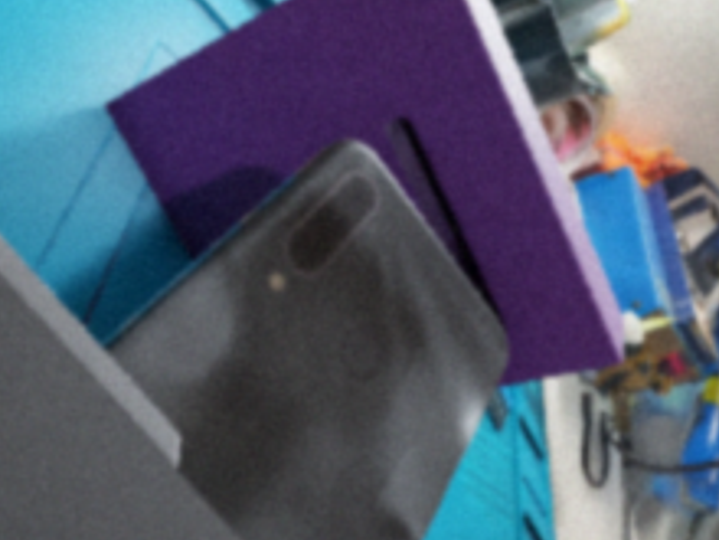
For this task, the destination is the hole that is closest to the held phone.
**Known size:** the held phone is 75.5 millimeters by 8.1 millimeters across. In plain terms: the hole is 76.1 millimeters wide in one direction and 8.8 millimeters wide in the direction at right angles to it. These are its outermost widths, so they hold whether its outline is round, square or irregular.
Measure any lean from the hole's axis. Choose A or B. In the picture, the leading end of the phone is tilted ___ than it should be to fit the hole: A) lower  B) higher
B

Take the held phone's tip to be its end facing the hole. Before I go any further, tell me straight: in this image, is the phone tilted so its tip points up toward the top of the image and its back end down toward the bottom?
Yes

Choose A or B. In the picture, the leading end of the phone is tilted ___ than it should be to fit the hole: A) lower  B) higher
B

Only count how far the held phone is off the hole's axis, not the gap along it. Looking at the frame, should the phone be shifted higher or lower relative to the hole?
Lower

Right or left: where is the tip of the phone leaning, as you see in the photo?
right

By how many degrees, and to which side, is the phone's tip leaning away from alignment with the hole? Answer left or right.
9 degrees, right

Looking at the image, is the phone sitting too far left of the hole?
No

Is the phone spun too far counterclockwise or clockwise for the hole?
Counterclockwise

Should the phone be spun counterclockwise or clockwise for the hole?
Clockwise
